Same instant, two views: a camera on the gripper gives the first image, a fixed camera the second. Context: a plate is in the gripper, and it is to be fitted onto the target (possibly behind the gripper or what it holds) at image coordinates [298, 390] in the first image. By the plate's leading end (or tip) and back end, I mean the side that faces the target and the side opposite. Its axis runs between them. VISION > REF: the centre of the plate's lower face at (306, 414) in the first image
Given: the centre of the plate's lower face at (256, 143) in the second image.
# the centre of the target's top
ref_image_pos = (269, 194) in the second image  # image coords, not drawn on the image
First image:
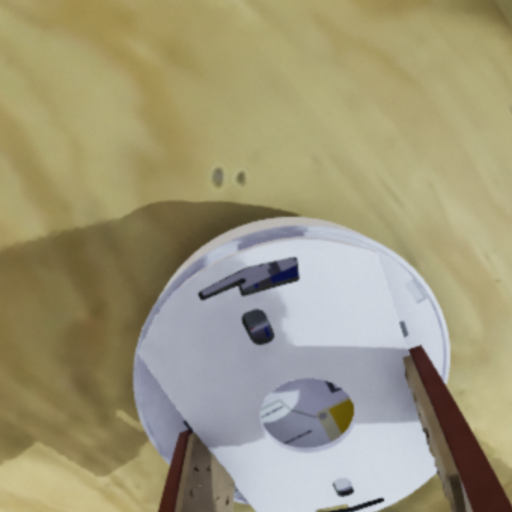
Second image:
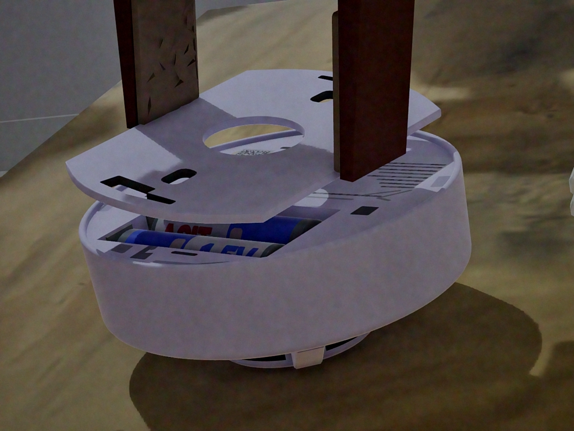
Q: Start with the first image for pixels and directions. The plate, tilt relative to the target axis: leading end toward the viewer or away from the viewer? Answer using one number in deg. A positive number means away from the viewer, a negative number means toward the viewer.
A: -2
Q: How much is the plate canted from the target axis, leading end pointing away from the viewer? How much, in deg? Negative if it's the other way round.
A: -2
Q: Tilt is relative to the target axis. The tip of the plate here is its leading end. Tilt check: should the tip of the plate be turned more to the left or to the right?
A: left
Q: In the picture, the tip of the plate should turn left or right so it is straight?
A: left
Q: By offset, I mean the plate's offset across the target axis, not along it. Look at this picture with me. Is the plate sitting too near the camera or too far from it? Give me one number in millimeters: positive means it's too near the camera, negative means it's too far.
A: +0.8 mm
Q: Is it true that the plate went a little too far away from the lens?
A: No
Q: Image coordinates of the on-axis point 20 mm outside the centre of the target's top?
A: (310, 430)
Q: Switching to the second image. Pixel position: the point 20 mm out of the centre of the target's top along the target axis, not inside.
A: (254, 119)
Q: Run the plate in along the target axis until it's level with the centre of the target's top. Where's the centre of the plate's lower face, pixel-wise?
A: (267, 195)
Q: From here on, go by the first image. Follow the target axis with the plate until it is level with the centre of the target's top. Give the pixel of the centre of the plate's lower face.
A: (298, 388)
